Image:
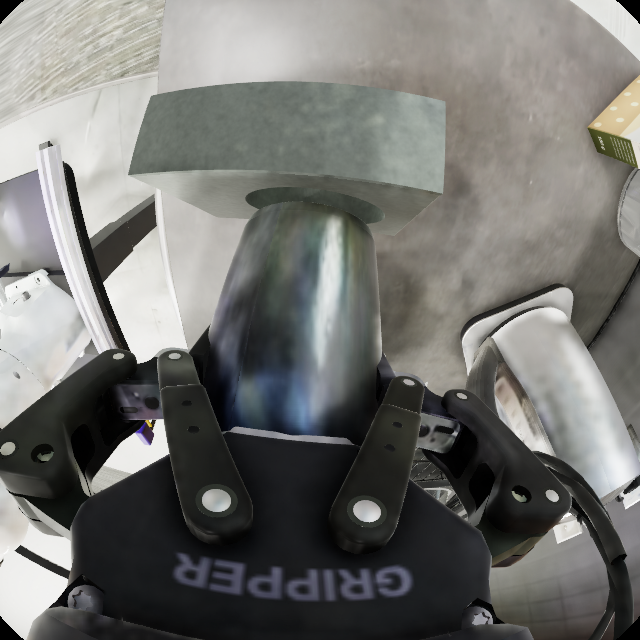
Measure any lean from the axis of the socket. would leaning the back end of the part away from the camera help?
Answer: yes

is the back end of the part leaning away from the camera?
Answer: no

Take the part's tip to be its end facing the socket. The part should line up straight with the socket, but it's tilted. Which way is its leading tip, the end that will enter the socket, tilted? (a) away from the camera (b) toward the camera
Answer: a

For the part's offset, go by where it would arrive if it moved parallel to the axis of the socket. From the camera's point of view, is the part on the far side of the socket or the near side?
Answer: The near side

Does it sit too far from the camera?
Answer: No.
